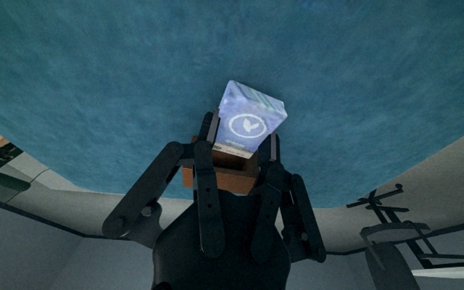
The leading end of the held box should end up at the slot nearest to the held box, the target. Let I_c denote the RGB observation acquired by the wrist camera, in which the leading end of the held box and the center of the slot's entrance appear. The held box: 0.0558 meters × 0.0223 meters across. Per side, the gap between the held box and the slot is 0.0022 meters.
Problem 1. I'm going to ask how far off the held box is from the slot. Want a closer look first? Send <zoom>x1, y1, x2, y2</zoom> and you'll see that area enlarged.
<zoom>160, 50, 310, 200</zoom>
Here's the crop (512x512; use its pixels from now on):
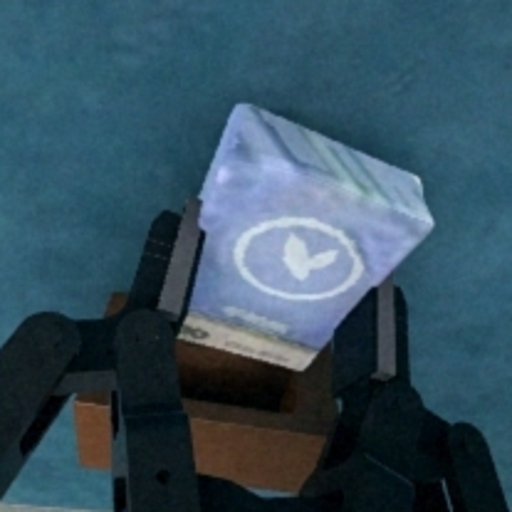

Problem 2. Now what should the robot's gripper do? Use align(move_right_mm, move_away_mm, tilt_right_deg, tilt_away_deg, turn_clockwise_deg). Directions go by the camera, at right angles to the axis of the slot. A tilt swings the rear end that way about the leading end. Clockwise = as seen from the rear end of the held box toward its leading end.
align(0.1, -0.2, -10, 7, -1)

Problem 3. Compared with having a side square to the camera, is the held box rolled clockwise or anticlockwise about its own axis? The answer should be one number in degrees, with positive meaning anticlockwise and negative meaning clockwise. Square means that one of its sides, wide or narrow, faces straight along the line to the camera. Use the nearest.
19
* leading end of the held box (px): (234, 330)
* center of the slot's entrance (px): (222, 376)
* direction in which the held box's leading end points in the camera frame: [-0.34, 0.54, 0.77]
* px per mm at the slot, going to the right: 2.5
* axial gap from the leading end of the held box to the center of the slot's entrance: 26.7 mm
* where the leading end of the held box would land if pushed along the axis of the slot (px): (222, 376)
